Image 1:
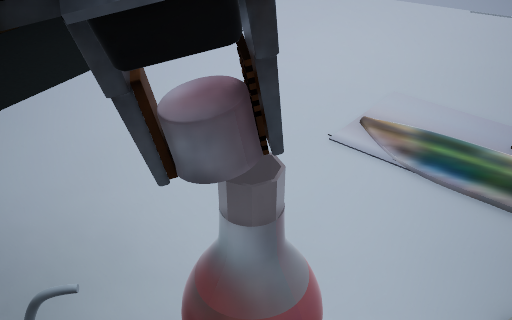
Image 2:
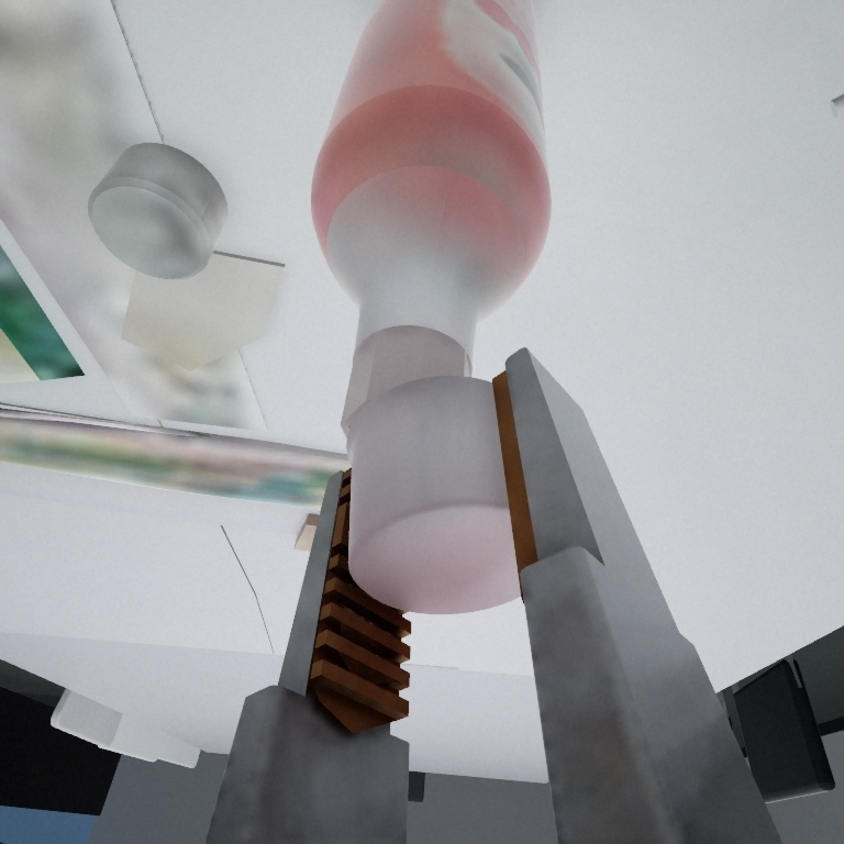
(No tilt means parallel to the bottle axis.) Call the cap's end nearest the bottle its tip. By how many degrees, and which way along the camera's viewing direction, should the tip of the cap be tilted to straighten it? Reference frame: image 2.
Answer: 7.7° toward the camera

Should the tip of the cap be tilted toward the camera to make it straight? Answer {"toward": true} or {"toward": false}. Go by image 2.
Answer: {"toward": true}

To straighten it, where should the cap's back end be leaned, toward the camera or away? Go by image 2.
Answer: It should be leaned away from the camera.

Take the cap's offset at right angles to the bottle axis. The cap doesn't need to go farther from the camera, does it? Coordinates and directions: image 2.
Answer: Yes, it does.

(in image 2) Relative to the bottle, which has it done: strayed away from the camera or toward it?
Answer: toward

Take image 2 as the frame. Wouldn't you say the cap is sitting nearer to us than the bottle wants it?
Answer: Yes

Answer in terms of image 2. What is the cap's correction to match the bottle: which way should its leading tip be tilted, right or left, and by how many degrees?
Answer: Right, 7.5 degrees

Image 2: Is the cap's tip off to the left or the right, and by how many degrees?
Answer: The left, 7.5°

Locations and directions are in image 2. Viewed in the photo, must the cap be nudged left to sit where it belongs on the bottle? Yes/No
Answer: Yes

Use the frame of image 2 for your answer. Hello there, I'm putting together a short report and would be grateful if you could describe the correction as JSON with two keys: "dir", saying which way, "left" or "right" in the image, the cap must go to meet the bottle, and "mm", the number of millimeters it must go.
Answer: {"dir": "left", "mm": 6.8}

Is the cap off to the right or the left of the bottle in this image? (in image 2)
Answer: The right
